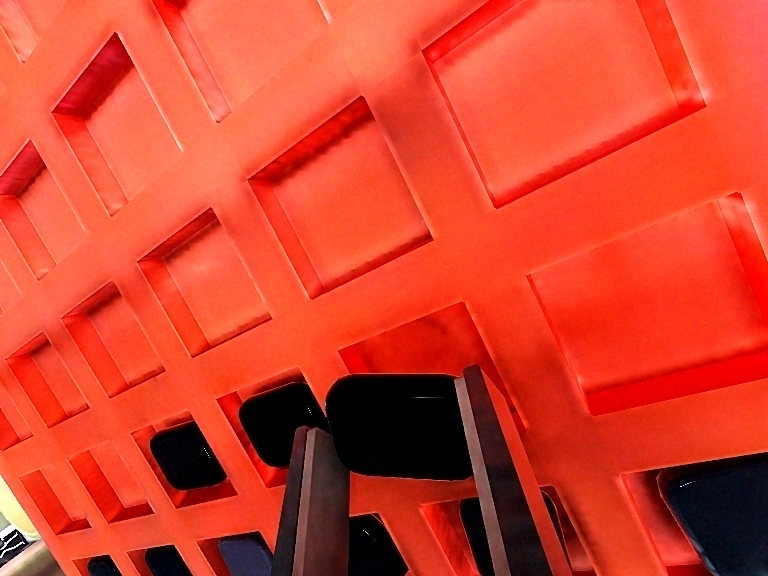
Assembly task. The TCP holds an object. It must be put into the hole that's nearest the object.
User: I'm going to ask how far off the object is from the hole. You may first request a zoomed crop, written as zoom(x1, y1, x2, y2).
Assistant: zoom(300, 260, 600, 560)
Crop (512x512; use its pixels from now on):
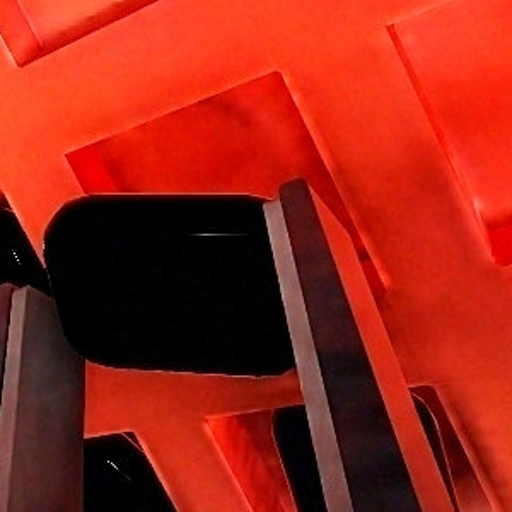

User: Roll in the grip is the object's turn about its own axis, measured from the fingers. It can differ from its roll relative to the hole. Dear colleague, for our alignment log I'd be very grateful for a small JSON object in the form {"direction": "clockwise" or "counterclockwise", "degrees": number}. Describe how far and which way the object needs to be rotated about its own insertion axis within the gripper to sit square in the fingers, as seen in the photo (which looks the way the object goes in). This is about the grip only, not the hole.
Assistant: {"direction": "counterclockwise", "degrees": 24}

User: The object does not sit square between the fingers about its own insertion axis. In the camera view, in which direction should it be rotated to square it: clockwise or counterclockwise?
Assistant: Counterclockwise

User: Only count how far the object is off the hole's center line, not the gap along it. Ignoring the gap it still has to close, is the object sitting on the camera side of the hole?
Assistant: Yes

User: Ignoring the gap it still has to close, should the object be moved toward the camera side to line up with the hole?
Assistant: No

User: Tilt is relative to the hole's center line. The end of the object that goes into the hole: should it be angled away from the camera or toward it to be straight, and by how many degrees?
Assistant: Away from the camera, 7°

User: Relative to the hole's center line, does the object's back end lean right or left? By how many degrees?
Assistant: Right, 12 deg

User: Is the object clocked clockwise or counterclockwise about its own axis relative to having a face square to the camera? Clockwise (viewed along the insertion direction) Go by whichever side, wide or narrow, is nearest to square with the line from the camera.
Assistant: Counterclockwise

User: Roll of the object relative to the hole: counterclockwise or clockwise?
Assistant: Clockwise

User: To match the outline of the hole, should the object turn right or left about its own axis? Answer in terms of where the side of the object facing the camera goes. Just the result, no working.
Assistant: Left
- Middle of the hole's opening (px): (215, 218)
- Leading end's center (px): (180, 264)
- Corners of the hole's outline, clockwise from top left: (63, 154), (279, 67), (388, 292), (162, 342)
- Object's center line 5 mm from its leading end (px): (176, 287)
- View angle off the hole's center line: 33 deg
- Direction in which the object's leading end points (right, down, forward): [0.16, -0.44, 0.88]
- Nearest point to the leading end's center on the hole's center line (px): (189, 280)
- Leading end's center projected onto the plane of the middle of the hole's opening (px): (207, 205)
